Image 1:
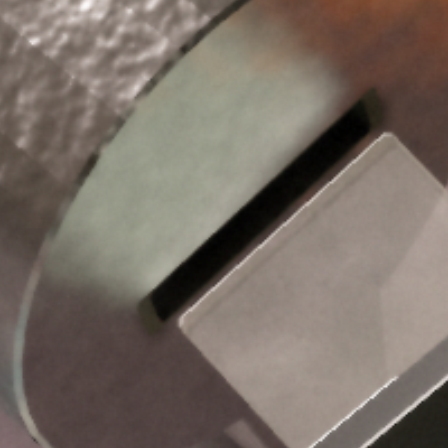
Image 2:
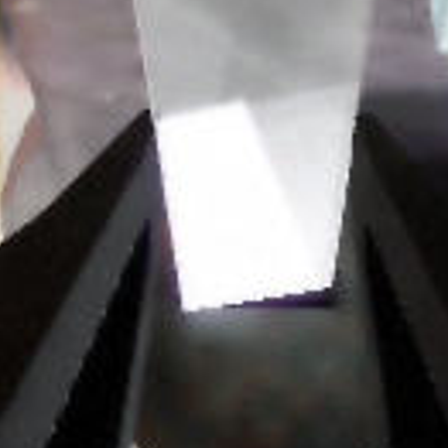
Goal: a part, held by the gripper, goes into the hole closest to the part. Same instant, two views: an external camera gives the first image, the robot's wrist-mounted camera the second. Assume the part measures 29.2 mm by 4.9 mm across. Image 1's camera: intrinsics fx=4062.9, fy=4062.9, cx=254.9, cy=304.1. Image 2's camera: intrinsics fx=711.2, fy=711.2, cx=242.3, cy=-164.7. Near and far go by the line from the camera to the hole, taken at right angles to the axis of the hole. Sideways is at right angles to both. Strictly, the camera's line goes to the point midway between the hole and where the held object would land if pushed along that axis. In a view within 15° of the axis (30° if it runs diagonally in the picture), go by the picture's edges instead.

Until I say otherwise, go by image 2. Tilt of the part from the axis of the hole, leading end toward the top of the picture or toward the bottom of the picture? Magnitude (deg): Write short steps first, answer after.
Leading end at (256, 285)
50 mm back along its center line: (256, 151)
If it were straight, that would be at (229, 218)
The difference has a component of 68.3 px toward the top of the picture
At about 7.16 px/mm, that's 68.3 / 7.16 = 9.5 mm
Its back end leans asin(9.5 / 50) = 11° that way, so its leading end points toward the bottom of the picture
Answer: down, 11 degrees

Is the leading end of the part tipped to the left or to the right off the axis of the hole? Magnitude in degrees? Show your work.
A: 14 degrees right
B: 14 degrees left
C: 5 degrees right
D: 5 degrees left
Leading end at (256, 285)
50 mm back along its center line: (256, 151)
If it were straight, that would be at (229, 218)
The difference has a component of 26.5 px to the right
At about 6.65 px/mm, that's 26.5 / 6.65 = 4.0 mm
Its back end leans asin(4.0 / 50) = 5° that way, so its leading end points to the left
Answer: D

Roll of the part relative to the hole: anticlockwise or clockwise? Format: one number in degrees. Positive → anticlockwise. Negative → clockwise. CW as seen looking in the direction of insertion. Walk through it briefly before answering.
Across its leading end, its midline runs from (182, 297) to (328, 274)
Matched to the hole, that would run from (182, 283) to (330, 288)
So it's rolled about 10° anticlockwise
Answer: +10

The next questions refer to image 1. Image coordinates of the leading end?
(285, 230)

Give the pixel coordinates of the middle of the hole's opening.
(262, 211)

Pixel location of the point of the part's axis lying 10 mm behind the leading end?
(349, 299)

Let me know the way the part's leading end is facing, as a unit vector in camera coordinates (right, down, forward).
[-0.65, -0.70, 0.31]

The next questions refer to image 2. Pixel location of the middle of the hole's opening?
(257, 287)

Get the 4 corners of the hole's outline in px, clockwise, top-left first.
(183, 269), (332, 270), (334, 306), (181, 304)

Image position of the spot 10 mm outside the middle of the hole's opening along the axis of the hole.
(253, 277)

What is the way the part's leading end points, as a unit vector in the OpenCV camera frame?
[0.01, 0.80, 0.60]

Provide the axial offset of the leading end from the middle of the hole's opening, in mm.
3.7 mm

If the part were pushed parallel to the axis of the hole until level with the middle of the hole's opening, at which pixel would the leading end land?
(257, 289)

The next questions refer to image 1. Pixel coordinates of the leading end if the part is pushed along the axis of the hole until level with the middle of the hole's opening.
(260, 210)
